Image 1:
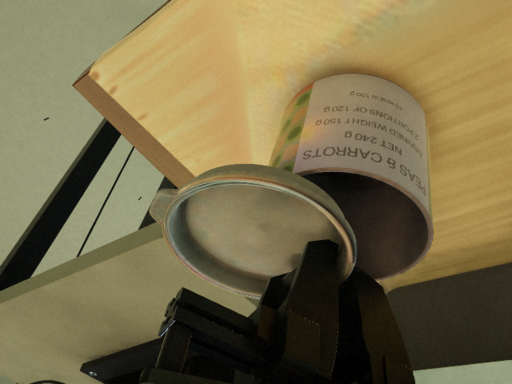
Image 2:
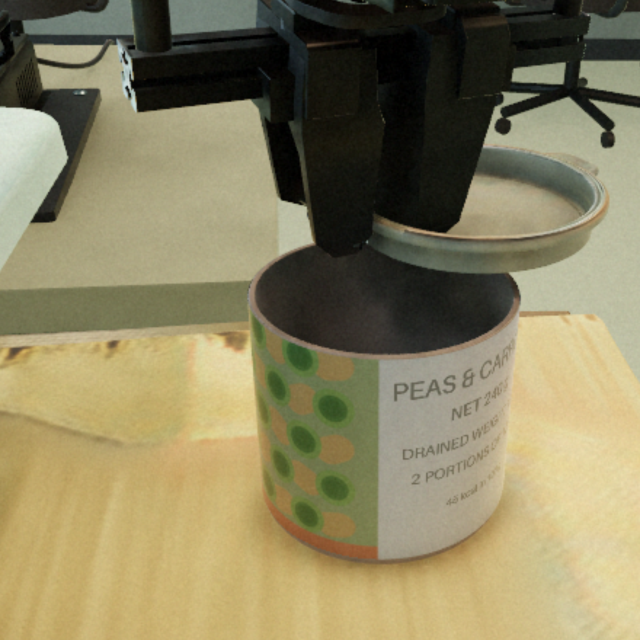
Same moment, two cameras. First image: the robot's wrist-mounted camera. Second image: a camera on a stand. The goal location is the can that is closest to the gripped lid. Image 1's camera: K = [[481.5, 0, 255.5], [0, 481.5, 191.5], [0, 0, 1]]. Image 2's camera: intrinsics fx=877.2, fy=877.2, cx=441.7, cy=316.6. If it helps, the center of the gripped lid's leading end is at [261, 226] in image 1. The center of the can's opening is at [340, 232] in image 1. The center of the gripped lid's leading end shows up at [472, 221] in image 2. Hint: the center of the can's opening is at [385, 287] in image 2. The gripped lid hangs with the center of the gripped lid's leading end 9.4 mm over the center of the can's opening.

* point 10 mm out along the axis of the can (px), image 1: [337, 255]
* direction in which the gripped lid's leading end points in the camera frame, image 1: [0.19, -0.71, 0.67]
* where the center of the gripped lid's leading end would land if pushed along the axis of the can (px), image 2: [470, 255]
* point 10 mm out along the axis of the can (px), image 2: [385, 248]
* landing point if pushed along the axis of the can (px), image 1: [266, 206]
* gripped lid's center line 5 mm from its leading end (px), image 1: [258, 237]
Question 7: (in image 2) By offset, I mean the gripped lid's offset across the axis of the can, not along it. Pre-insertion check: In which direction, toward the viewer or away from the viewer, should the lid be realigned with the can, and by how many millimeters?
Toward the viewer, 19.5 mm
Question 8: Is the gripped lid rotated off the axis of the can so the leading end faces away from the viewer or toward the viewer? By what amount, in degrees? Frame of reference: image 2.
away, 1°
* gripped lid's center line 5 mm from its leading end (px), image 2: [473, 202]
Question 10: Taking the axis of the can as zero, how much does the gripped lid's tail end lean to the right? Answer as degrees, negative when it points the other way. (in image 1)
1
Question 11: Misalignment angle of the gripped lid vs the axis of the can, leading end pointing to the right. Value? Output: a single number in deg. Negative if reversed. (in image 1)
-1
